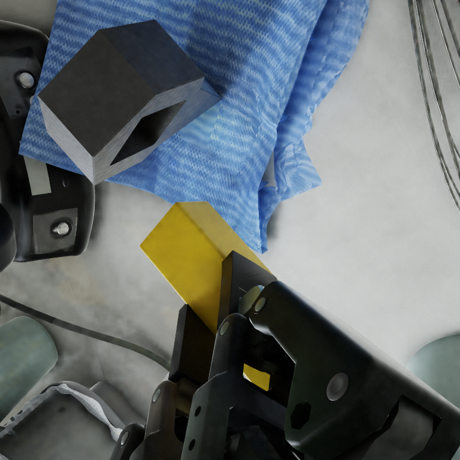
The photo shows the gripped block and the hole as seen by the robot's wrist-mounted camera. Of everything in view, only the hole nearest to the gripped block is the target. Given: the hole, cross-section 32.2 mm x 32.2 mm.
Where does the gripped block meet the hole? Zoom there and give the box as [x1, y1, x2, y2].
[0, 10, 280, 290]
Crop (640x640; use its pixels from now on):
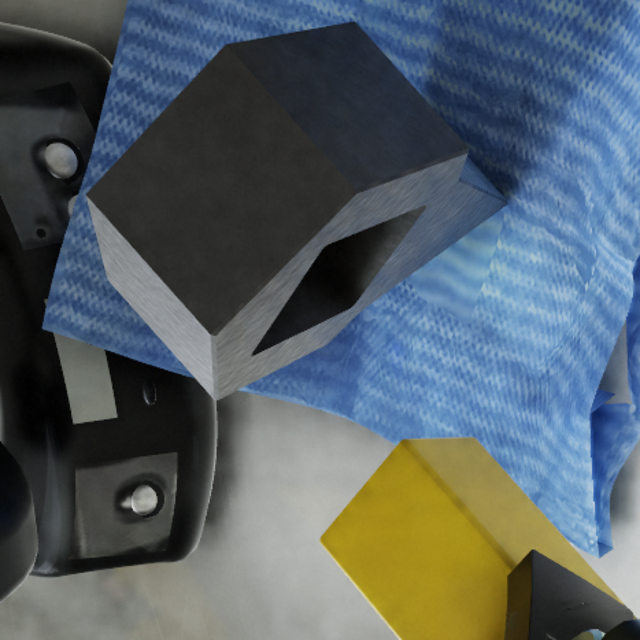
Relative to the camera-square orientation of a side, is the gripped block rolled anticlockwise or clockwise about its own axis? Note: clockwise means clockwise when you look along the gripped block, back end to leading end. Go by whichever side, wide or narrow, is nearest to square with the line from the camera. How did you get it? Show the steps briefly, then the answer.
Across its leading end, its midline runs from (356, 533) to (440, 435)
Square to the camera, that would run from (342, 531) to (451, 439)
So it's rolled about 26° anticlockwise
Answer: anticlockwise
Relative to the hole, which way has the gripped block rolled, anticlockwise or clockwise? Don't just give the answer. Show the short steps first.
Across its leading end, its midline runs from (356, 533) to (440, 435)
Matched to the hole, that would run from (371, 529) to (425, 438)
So it's rolled about 19° clockwise
Answer: clockwise
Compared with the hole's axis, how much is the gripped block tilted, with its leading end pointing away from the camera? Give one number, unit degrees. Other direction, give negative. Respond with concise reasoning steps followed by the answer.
If it were straight, the gripped block would be seen about 84° from end-on
It's seen about 70° from end-on
Its back end leans 84 - 70 = 14° nearer to the camera, so its leading end points further from the camera
Answer: 14
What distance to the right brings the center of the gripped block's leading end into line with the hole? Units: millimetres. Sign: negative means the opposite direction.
17.9
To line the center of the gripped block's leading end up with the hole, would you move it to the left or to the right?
right
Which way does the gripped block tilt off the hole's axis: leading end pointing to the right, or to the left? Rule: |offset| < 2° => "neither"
neither
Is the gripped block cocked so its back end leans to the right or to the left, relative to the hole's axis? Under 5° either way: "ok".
ok
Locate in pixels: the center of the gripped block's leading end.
(397, 485)
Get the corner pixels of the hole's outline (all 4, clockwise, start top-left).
(324, 246), (429, 203), (352, 307), (249, 357)
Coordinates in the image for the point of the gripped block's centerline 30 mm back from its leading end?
(498, 603)
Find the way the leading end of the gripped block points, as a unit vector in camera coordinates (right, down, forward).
[-0.64, -0.72, 0.26]
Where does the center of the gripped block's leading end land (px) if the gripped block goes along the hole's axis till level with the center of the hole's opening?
(268, 340)
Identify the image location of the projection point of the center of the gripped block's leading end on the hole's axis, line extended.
(468, 423)
